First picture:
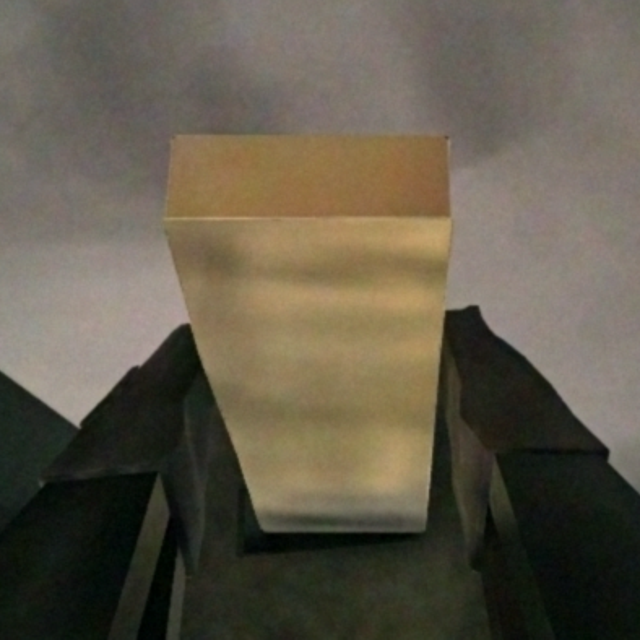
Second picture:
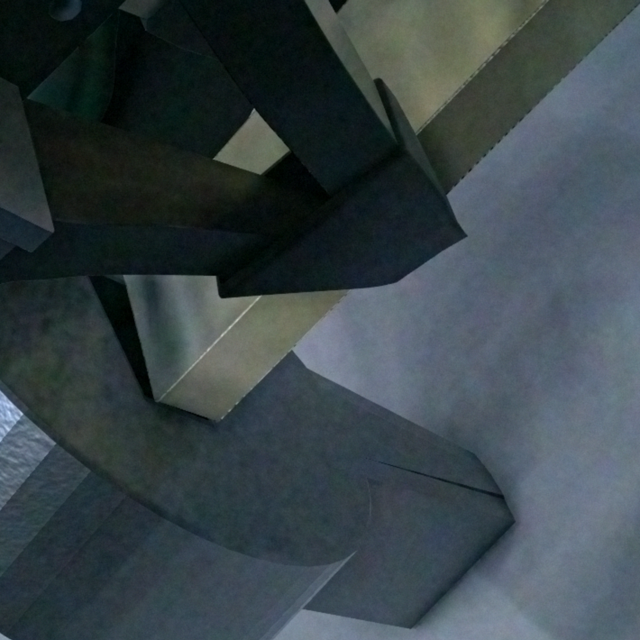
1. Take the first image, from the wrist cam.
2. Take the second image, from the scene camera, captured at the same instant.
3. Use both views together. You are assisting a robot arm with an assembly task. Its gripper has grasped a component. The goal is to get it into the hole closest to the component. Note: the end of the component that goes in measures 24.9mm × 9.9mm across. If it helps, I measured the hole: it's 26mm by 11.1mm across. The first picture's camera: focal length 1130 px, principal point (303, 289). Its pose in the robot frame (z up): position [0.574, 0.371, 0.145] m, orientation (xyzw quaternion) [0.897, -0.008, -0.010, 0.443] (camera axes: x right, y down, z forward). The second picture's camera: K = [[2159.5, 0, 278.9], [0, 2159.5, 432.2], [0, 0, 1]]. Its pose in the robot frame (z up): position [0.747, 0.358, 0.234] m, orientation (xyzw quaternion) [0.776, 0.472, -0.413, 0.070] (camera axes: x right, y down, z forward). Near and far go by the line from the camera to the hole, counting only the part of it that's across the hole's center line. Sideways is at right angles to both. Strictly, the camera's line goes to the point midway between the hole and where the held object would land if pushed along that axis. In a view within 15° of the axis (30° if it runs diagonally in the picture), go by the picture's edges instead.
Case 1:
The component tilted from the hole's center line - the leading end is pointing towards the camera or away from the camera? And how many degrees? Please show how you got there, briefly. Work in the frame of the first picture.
Leading end at (343, 501)
50 mm back along its center line: (326, 332)
If it were straight, that would be at (260, 309)
The difference has a component of 43.9 px towards the camera
At about 6.83 px/mm, that's 43.9 / 6.83 = 6.4 mm
Its rear end leans asin(6.4 / 50) = 7° that way, so its leading end points away from the camera
Answer: away, 7°

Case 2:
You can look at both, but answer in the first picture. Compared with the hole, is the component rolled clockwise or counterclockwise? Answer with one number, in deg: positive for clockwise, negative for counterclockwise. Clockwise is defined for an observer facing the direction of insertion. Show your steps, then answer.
Across its leading end, its midline runs from (263, 501) to (425, 501)
Matched to the hole, that would run from (263, 504) to (424, 498)
So it's rolled about 2° clockwise
Answer: 2

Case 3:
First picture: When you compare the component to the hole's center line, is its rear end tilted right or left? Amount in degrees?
right, 7°

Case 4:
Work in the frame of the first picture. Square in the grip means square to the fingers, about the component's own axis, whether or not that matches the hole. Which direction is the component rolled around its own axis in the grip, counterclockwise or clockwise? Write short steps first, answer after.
Across its leading end, its midline runs from (263, 501) to (425, 501)
Square in the fingers, that would run from (263, 504) to (424, 499)
So it's rolled about 2° clockwise
Answer: clockwise
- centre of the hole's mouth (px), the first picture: (326, 512)
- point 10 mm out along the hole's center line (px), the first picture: (311, 482)
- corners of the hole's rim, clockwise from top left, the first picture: (245, 489), (407, 471), (412, 537), (243, 554)
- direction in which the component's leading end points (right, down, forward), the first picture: [0.07, 0.54, 0.84]
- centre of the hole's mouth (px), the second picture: (145, 343)
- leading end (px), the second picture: (167, 344)
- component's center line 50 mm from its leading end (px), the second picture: (415, 79)
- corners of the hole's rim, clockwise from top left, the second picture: (84, 267), (146, 293), (209, 421), (145, 396)
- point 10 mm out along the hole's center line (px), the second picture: (192, 288)
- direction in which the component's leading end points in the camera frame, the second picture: [-0.61, 0.60, 0.52]
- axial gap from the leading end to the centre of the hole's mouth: 2.8 mm
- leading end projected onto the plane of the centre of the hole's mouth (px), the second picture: (154, 359)
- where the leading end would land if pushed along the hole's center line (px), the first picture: (347, 509)
